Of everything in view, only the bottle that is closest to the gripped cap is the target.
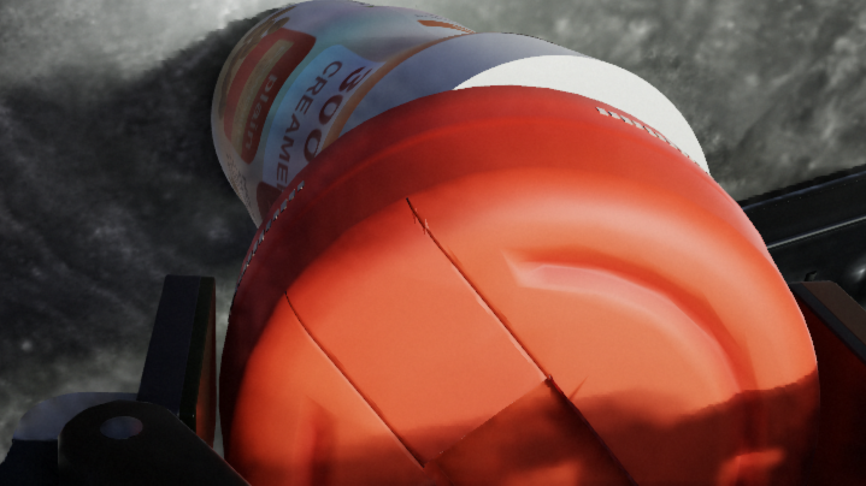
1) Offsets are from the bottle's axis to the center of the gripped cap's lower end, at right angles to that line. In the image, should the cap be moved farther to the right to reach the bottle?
Yes
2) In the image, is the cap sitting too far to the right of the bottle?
No
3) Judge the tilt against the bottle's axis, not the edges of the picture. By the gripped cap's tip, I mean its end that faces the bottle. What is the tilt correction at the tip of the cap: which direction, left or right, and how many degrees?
Left, 12°
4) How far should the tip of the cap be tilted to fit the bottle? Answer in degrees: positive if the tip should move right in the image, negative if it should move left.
-12°
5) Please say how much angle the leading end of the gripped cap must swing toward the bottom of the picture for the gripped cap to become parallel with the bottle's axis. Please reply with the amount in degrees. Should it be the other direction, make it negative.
9
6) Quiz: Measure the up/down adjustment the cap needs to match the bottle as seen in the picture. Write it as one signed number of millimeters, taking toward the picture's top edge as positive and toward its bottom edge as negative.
+2.7 mm
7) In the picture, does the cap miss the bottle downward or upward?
It misses downward in the picture.
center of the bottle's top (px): [542, 248]
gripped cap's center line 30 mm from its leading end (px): [524, 459]
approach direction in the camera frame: [-0.23, -0.17, 0.96]
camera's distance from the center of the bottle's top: 21.2 cm
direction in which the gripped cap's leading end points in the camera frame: [-0.01, -0.33, 0.94]
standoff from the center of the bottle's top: 33.0 mm
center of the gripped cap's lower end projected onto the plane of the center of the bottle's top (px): [411, 272]
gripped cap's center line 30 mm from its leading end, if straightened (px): [580, 419]
